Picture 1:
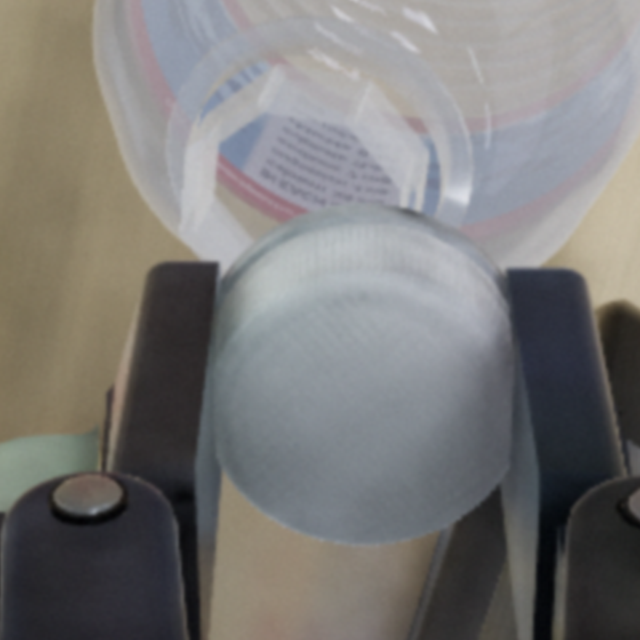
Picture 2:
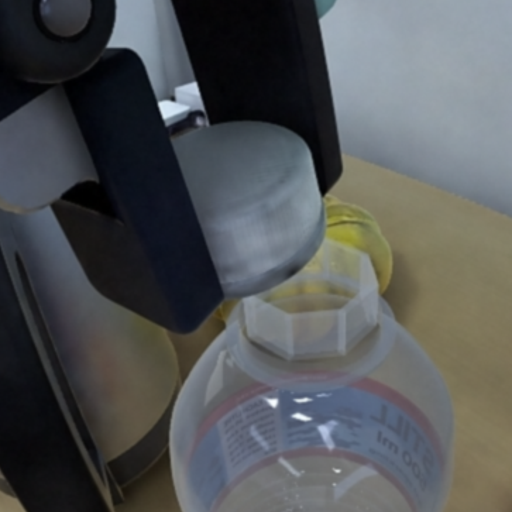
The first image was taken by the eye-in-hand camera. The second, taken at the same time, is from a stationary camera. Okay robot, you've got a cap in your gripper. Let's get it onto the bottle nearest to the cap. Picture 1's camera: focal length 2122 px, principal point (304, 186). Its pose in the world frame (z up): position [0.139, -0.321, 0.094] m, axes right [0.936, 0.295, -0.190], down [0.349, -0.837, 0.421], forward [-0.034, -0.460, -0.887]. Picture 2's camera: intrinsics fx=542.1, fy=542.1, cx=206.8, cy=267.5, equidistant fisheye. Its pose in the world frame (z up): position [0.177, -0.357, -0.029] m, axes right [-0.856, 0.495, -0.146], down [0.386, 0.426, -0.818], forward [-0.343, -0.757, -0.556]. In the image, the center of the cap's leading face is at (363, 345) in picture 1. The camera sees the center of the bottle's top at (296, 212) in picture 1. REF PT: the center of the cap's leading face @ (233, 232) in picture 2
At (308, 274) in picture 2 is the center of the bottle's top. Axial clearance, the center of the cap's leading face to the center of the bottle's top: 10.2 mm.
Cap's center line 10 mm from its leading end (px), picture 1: (365, 402)
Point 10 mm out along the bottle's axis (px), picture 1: (274, 260)
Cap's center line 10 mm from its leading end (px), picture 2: (217, 180)
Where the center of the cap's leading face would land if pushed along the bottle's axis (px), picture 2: (240, 285)
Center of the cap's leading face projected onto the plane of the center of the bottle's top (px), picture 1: (381, 293)

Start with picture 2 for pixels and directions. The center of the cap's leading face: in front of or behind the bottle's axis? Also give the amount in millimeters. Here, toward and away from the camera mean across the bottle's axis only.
In front, 1.3 mm

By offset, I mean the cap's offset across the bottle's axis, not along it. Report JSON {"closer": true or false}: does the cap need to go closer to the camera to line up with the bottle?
{"closer": false}

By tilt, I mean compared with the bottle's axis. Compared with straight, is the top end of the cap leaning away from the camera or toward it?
Toward

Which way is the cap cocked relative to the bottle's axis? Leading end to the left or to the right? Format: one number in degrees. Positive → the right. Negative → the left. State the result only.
6
